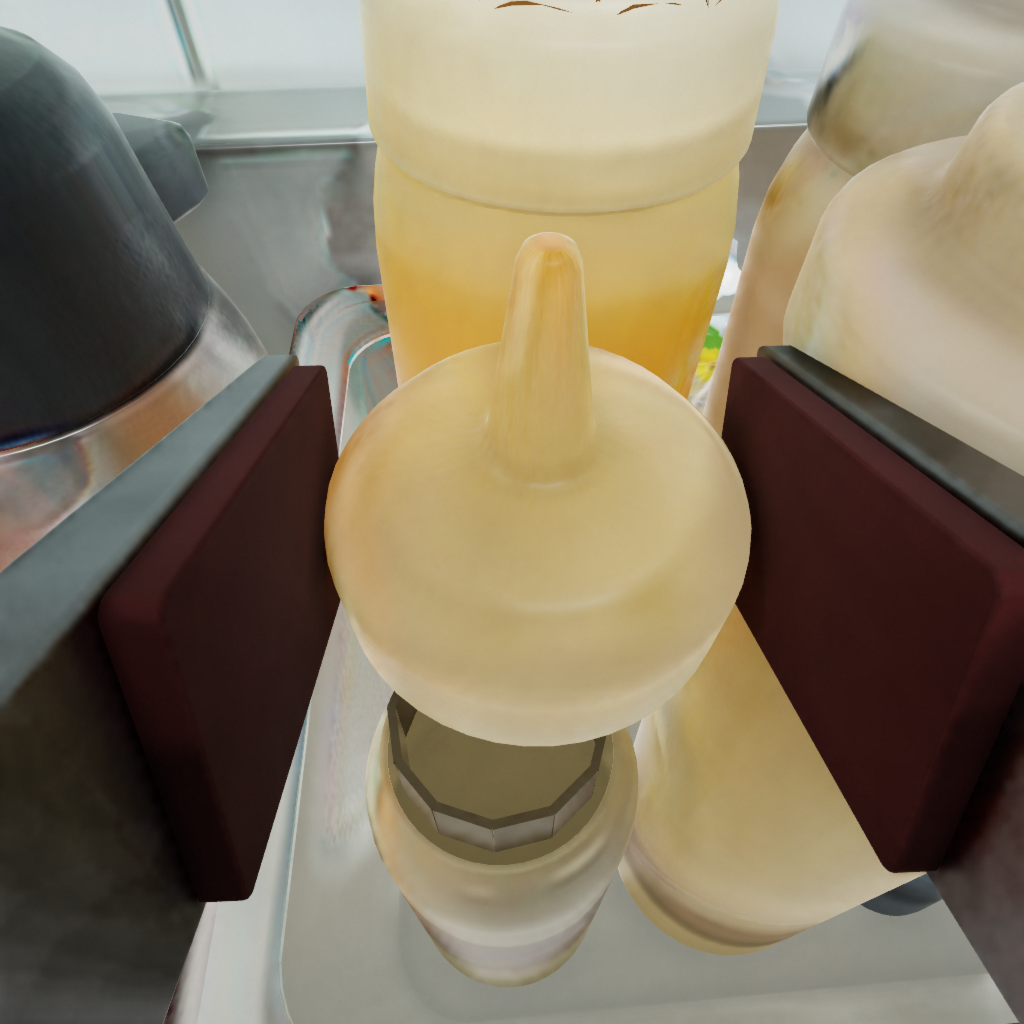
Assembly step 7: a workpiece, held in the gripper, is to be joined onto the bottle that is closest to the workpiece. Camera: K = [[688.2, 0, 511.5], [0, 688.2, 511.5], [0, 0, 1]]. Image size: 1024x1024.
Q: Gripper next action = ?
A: Tilt the workpiece's top 5° away from the camera, pivoting on its bottom. Move the workpiece 0.0052 m left and 0.0009 m away from the camera. Then push it straight on.
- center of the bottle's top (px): (498, 710)
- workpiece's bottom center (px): (533, 562)
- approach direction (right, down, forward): [0.01, 0.63, 0.77]
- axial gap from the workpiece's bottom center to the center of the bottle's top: 0.0431 m
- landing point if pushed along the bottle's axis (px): (530, 714)
